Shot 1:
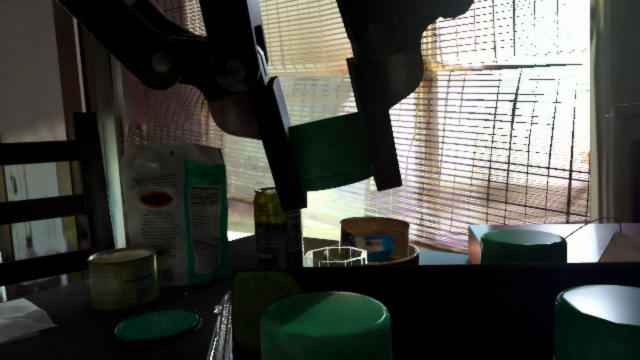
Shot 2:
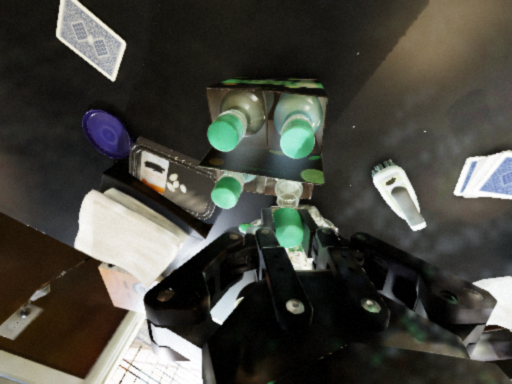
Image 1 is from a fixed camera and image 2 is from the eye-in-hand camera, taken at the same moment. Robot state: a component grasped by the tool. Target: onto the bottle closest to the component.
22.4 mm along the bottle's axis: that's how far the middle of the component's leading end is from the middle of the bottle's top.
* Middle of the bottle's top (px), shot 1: (335, 254)
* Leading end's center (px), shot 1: (336, 181)
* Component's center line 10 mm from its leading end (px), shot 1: (329, 150)
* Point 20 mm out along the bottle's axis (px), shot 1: (333, 190)
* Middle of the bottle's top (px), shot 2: (287, 201)
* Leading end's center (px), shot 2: (284, 219)
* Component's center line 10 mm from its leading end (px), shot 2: (286, 227)
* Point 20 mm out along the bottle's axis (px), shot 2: (286, 216)
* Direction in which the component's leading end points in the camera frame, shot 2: [0.00, -0.52, 0.85]
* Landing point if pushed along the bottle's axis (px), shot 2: (286, 203)
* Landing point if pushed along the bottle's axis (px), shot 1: (339, 252)
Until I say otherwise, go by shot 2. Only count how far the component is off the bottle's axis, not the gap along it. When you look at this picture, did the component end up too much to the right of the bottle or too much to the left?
left
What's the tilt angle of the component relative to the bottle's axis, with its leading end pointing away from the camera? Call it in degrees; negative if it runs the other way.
+3
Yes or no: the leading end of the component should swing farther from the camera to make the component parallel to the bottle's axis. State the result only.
No
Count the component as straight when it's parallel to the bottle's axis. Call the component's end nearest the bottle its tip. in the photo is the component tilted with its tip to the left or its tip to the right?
left
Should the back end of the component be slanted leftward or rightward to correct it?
It should be slanted leftward.
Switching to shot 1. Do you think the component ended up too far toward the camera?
No
